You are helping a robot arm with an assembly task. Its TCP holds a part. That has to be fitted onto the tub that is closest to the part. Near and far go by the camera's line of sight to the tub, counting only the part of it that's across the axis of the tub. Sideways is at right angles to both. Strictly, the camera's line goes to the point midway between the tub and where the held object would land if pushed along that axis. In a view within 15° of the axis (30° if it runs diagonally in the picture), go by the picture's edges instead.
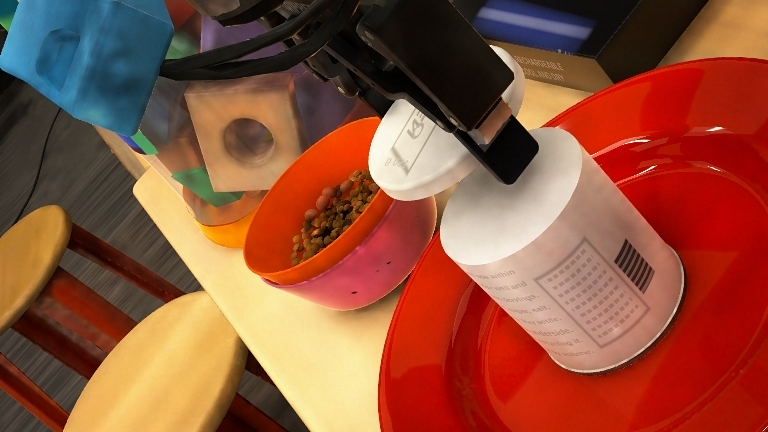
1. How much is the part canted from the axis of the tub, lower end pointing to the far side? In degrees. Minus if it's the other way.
1
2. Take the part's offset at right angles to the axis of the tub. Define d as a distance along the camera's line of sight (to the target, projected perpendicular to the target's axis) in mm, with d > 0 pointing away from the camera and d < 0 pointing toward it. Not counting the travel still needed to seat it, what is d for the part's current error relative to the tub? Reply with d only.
24.6
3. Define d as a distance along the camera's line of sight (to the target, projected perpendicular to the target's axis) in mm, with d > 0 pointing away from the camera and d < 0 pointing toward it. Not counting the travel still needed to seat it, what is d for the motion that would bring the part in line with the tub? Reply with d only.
-24.6
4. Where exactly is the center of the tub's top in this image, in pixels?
[508, 193]
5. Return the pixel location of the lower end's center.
[449, 127]
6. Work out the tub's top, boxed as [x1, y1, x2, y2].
[439, 127, 581, 264]
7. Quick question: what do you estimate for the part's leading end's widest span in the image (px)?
184
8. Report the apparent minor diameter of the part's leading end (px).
91
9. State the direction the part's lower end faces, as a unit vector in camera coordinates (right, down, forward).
[0.64, 0.58, 0.50]
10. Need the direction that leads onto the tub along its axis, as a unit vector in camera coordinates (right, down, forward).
[0.63, 0.60, 0.50]
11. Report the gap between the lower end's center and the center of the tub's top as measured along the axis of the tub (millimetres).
29.5
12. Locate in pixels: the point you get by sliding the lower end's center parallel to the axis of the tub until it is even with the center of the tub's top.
[489, 169]
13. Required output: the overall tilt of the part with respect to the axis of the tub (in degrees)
1
